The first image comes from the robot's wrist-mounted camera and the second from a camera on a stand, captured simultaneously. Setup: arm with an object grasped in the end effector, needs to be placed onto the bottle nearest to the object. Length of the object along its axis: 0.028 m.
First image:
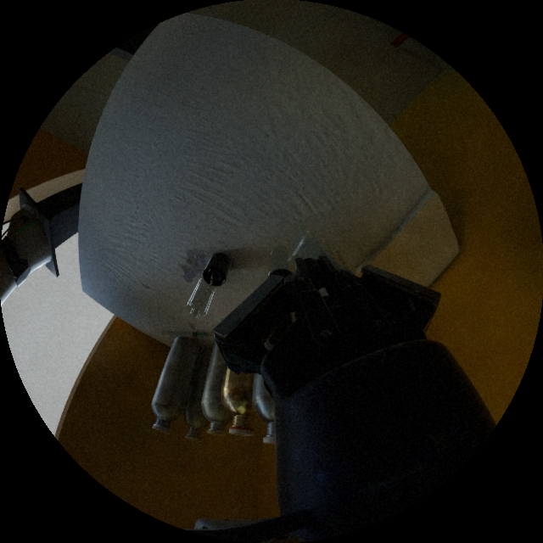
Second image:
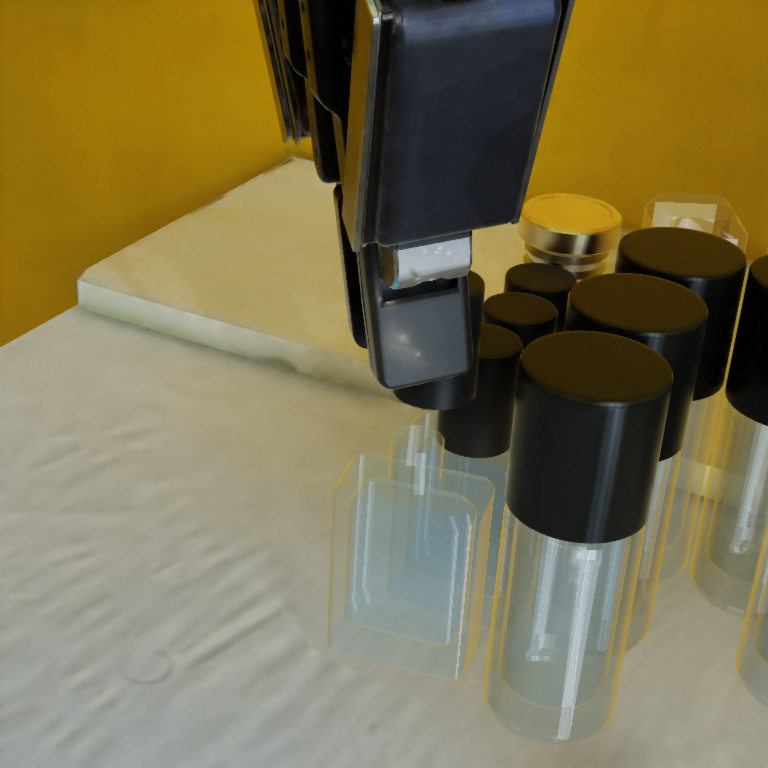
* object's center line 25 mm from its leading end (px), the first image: (313, 281)
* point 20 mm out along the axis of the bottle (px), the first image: (308, 268)
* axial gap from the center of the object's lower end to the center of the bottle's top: 12.2 mm
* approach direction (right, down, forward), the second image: [-0.05, 0.87, 0.49]
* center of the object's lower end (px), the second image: (434, 390)
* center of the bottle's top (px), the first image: (305, 257)
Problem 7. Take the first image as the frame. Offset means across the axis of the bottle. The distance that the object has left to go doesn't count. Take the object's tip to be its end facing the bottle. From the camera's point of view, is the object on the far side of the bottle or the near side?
The far side
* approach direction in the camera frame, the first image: [0.01, -0.56, 0.83]
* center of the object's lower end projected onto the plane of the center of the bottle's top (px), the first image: (306, 260)
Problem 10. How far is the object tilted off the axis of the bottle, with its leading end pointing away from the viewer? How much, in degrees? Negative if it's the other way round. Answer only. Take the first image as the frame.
-1
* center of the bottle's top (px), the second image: (417, 438)
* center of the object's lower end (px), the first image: (308, 266)
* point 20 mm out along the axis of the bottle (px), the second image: (423, 363)
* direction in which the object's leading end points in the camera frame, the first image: [-0.03, -0.56, 0.83]
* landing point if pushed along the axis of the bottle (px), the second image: (430, 435)
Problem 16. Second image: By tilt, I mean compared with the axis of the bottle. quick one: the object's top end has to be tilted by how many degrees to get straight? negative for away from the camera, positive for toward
+2°
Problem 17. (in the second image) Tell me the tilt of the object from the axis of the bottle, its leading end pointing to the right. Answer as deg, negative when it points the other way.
0
